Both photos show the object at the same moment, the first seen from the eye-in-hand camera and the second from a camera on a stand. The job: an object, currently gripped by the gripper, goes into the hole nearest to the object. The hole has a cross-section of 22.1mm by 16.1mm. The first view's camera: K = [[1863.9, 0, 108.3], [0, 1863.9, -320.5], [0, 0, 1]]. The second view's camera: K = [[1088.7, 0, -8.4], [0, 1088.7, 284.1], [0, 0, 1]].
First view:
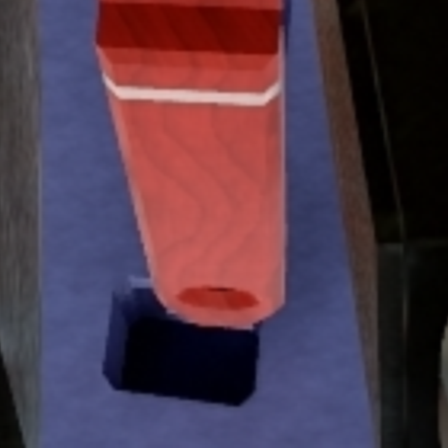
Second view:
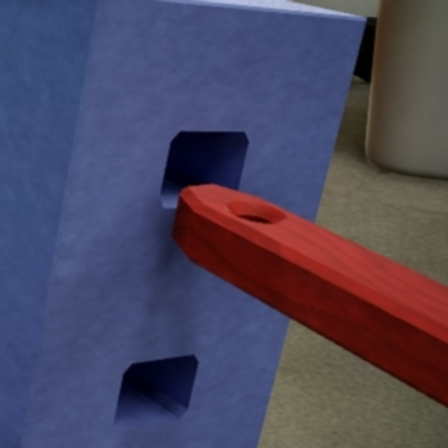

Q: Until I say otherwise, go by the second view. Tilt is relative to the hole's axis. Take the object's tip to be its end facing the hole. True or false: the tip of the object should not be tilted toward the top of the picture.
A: True
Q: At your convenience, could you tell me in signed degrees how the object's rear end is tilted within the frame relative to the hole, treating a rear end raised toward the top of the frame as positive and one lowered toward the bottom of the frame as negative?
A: -2°
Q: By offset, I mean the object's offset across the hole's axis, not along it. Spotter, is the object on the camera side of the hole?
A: Yes
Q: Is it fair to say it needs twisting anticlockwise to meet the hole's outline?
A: No
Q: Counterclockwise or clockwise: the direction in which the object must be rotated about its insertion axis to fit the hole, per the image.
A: clockwise
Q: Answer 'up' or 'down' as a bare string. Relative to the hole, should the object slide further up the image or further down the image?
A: up
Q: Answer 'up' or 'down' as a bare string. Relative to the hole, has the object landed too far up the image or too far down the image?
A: down
